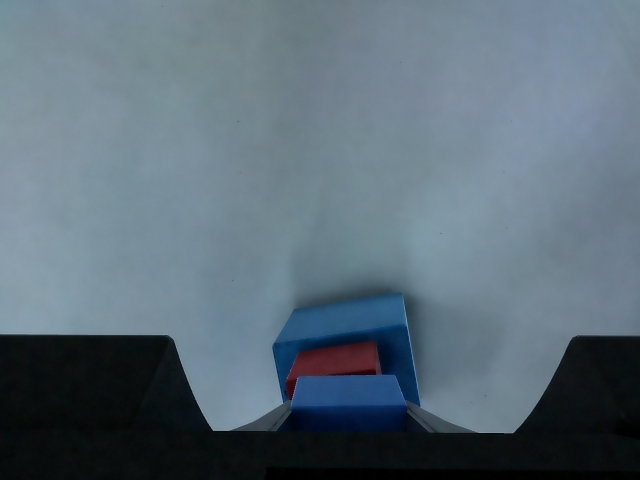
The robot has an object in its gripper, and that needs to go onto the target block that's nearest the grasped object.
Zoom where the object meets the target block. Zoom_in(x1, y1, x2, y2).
zoom_in(190, 230, 440, 480)
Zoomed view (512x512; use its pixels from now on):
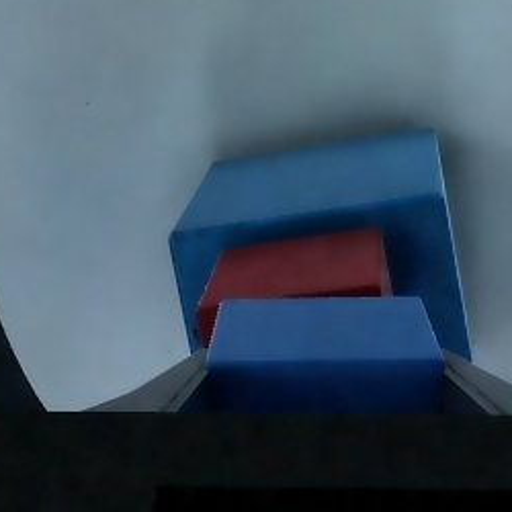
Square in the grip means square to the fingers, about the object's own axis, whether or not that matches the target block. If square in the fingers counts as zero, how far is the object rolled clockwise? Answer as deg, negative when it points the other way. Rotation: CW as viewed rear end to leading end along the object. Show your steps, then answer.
Across its leading end, its midline runs from [221, 396] to [422, 393]
Square in the fingers, that would run from [221, 393] to [423, 395]
So it's rolled about 1° anticlockwise
Answer: -1
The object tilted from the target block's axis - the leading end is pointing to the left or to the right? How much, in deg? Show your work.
Leading end at [322, 394]
10 mm back along its center line: [323, 421]
If it were straight, that would be at [317, 428]
The difference has a component of 4.5 px to the right
At about 7.31 px/mm, that's 4.5 / 7.31 = 0.6 mm
Its rear end leans asin(0.6 / 10) = 3° that way, so its leading end points to the left
Answer: Left, 3°
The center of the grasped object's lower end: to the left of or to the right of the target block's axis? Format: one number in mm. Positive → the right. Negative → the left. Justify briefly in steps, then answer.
Leading end at [322, 394], target block at [303, 390]
Gap along the axis ≈ 6.0 mm
Pushed straight on, it lands at [324, 376]
Its miss has a component of 18.6 px to the right
Scale that way ≈ 6.63 px/mm
Offset = 18.6 / 6.63 = 2.8 mm
Answer: 2.8
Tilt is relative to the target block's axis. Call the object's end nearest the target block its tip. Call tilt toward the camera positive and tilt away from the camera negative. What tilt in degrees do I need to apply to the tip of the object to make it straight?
+7°
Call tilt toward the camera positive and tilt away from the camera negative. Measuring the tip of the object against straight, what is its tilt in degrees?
-7°
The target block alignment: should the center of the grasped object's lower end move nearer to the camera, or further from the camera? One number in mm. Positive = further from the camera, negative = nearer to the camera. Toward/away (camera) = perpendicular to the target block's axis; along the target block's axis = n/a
2.8
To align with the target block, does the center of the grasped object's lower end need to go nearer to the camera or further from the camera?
Further
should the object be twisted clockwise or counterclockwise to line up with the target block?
counterclockwise
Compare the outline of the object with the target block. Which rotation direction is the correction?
Counterclockwise
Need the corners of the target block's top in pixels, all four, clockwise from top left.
[193, 309], [380, 283], [414, 471], [230, 492]
